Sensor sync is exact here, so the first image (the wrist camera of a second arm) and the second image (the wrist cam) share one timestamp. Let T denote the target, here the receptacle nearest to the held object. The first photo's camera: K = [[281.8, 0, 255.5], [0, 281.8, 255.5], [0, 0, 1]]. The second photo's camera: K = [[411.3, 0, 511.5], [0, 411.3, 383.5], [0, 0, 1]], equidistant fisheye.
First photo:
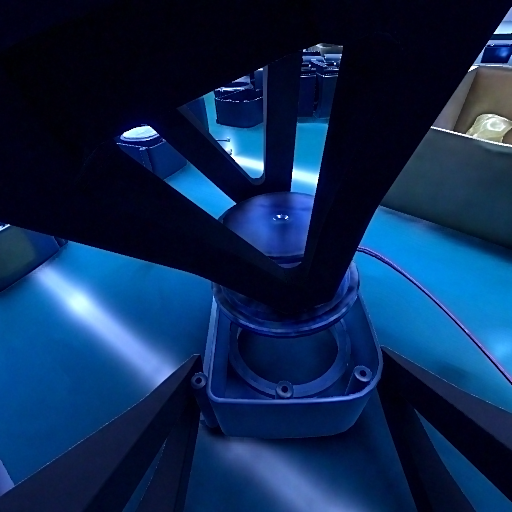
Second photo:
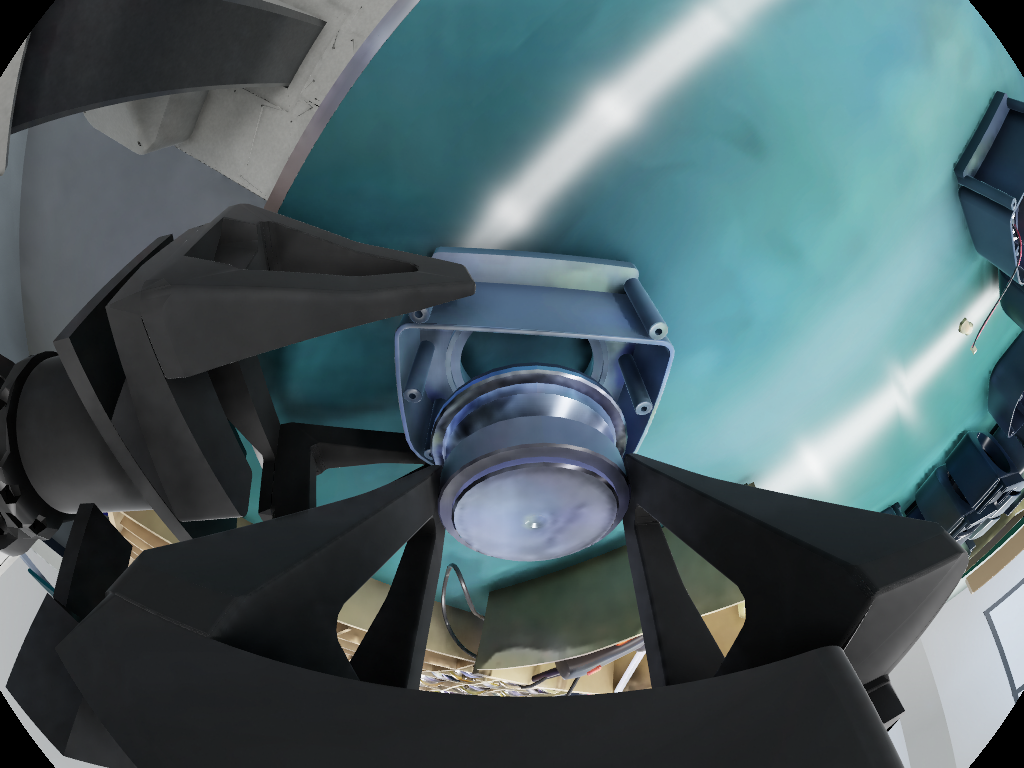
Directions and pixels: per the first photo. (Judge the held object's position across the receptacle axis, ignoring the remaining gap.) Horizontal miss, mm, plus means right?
-2.7 mm
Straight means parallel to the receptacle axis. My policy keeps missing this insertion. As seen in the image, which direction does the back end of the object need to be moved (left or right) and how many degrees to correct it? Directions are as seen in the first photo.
Right, 3 degrees
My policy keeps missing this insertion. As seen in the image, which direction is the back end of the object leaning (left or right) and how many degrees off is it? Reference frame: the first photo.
Left, 3 degrees
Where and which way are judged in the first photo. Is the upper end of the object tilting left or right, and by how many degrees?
Left, 3 degrees
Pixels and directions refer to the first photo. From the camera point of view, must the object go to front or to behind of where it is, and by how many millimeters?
To behind, 1.2 mm
